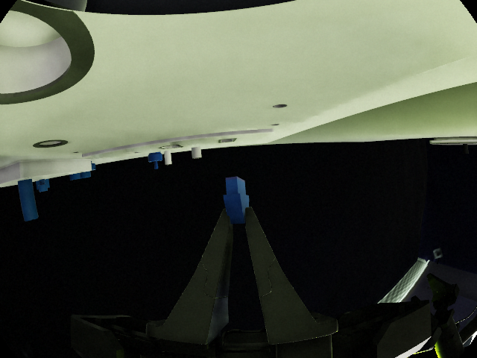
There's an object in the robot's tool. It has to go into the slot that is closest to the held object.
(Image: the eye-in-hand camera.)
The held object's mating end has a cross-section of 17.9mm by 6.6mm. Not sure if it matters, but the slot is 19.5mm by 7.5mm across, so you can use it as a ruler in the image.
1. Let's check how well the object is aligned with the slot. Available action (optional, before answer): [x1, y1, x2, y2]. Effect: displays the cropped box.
[170, 110, 310, 250]
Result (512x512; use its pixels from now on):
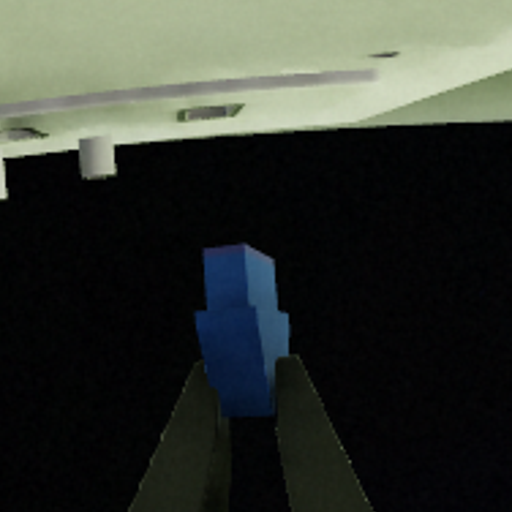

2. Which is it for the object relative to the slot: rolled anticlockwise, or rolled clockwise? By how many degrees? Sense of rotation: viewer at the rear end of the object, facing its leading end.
21° anticlockwise

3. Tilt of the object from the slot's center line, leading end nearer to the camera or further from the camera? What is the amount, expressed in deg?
15° further

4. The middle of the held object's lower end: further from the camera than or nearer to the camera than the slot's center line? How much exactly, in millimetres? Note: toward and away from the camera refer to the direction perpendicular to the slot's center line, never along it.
Unclear from this view: somewhere between 15.0 mm nearer and 6.0 mm further. I'd look again from closer, or from another side.

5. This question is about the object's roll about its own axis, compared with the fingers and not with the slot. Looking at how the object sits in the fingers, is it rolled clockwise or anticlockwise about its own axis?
Anticlockwise

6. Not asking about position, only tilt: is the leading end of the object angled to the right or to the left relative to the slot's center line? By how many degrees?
1° right

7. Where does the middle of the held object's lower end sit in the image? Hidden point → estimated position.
(240, 254)

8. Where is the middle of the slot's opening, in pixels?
(209, 113)

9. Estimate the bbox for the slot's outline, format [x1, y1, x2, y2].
[187, 105, 234, 120]

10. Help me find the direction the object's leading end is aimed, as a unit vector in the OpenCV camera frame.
[-0.08, -0.98, 0.16]

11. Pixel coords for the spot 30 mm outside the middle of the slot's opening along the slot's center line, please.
(226, 281)

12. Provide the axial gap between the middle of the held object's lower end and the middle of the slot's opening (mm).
24.2

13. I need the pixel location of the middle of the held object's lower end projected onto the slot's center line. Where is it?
(222, 249)

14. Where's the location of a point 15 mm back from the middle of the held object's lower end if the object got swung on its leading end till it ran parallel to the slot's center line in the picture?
(249, 344)

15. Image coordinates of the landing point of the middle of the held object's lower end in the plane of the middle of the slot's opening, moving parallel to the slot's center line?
(225, 104)
